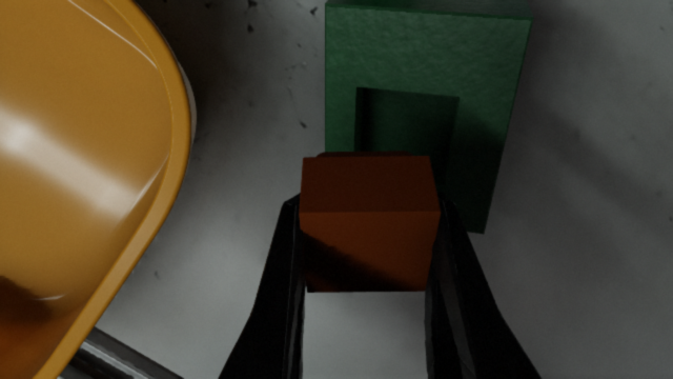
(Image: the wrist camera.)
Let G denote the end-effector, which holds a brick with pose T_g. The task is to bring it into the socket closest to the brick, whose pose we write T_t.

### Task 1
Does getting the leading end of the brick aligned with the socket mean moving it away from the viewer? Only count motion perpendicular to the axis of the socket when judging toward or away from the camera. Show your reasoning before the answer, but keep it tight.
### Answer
Leading end at (363,186), socket at (402,138)
Gap along the axis ≈ 38.5 mm
Pushed straight in, it lands at (383,127)
Its miss has a component of 4.8 px toward the viewer
Scale that way ≈ 2.61 px/mm
Offset = 4.8 / 2.61 = 1.8 mm
Answer: Yes

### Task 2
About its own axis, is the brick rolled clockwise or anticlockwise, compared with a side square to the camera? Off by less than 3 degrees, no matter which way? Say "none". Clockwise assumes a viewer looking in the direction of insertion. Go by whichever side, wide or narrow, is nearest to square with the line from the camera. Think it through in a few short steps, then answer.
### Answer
Across its leading end, its midline runs from (316,187) to (411,186)
Square to the camera, that would run from (316,189) to (411,183)
So it's rolled about 4° clockwise
Answer: Clockwise

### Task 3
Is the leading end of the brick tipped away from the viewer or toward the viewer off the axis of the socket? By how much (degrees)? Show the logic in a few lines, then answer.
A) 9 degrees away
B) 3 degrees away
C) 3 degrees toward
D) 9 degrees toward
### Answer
Leading end at (363,186)
20 mm back along its center line: (366,242)
If it were straight, that would be at (349,229)
The difference has a component of 9.8 px away from the viewer
At about 3.11 px/mm, that's 9.8 / 3.11 = 3.2 mm
Its tail end leans asin(3.2 / 20) = 9° that way, so its leading end points toward the viewer
Answer: D

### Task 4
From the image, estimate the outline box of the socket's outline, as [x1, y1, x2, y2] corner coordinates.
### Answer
[352, 86, 460, 185]

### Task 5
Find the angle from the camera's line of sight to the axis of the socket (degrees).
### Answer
27

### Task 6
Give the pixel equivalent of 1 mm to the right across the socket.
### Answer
2.9

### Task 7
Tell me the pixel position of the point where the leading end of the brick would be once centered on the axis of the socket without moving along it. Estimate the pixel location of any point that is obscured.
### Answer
(387,199)
